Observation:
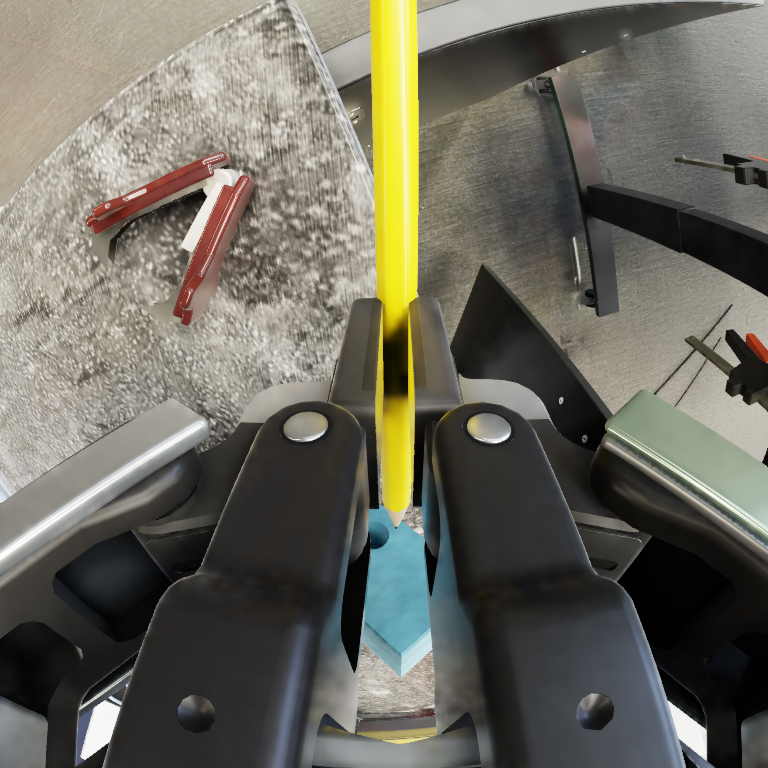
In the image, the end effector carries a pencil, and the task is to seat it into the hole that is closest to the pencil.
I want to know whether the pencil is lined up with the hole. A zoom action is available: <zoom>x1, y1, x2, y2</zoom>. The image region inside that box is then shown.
<zoom>320, 450, 470, 600</zoom>
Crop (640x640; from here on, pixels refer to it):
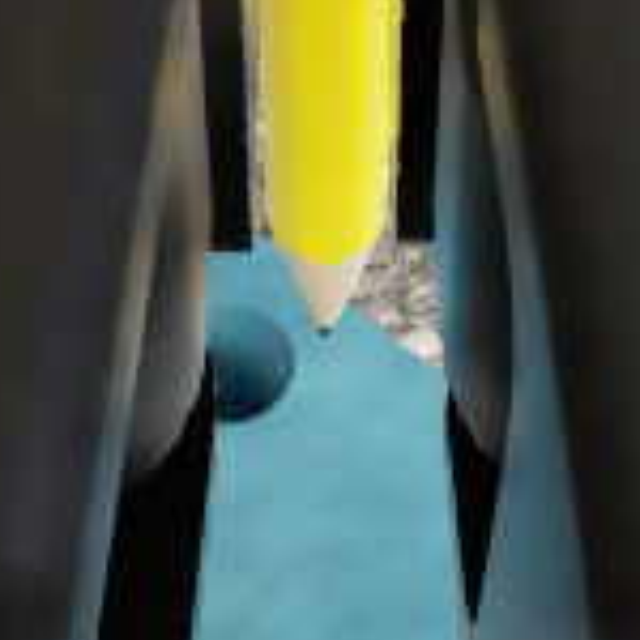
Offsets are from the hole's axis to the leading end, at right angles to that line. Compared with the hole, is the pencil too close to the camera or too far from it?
Too far
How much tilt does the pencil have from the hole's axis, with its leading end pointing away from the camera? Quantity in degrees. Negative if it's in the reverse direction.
1.3
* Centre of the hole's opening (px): [220, 363]
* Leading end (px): [325, 336]
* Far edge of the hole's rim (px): [219, 304]
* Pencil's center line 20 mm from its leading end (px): [326, 160]
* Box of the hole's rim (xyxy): [145, 304, 296, 424]
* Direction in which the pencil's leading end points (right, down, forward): [0.02, 0.83, 0.55]
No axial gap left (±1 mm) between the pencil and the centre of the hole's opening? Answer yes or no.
Yes
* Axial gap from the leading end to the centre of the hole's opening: 0.5 mm
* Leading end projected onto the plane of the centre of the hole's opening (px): [325, 340]
